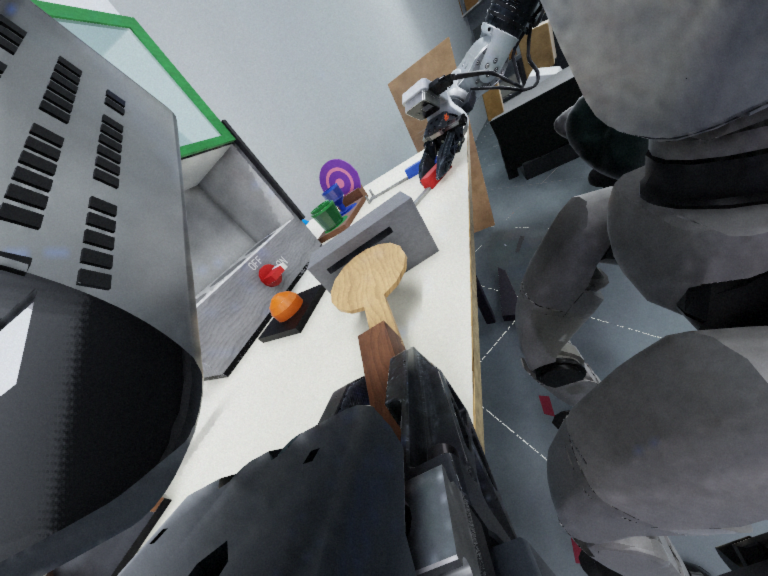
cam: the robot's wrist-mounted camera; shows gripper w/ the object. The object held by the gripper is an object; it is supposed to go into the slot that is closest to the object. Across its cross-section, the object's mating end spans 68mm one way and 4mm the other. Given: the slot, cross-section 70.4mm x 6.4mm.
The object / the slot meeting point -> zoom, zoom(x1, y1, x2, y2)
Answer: zoom(270, 190, 450, 370)
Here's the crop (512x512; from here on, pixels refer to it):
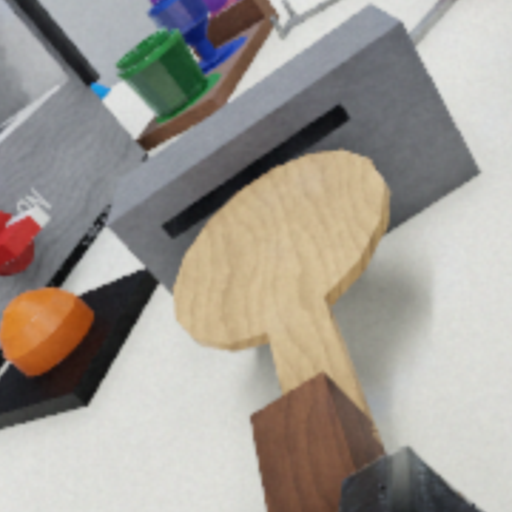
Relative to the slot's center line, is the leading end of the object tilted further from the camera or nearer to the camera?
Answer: Nearer
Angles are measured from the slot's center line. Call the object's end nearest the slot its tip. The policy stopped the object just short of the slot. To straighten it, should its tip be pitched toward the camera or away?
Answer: Its tip should be pitched away from the camera.
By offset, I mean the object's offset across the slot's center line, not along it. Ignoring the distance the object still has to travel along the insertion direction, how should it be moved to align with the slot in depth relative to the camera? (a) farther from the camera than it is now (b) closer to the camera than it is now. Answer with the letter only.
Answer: b
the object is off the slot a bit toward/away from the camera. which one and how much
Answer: away, 2.4 mm
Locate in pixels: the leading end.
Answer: (258,185)
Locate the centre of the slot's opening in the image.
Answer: (254,173)
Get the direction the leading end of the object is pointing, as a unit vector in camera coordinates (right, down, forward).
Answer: [-0.22, -0.58, 0.78]
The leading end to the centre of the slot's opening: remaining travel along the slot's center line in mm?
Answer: Hard to tell from this far: probably 0 to 10 mm. A closer look would help.
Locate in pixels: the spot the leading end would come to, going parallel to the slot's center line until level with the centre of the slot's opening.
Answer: (256,180)
